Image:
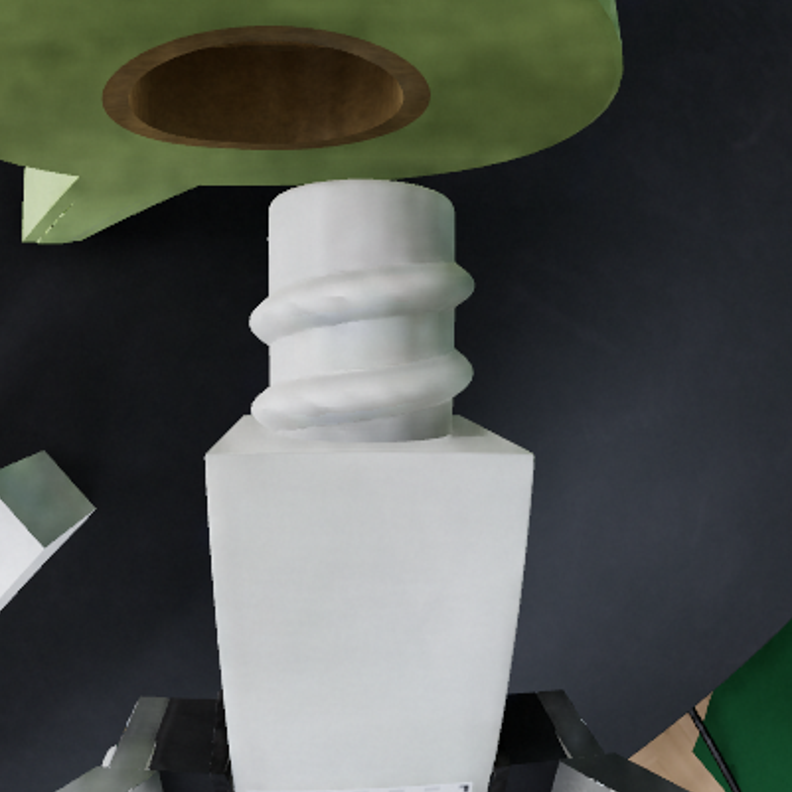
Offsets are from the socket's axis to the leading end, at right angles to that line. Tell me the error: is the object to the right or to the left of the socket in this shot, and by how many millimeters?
To the right, 10.3 millimeters
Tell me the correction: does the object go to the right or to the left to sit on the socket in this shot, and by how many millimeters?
To the left, 10.3 millimeters
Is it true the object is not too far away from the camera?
No
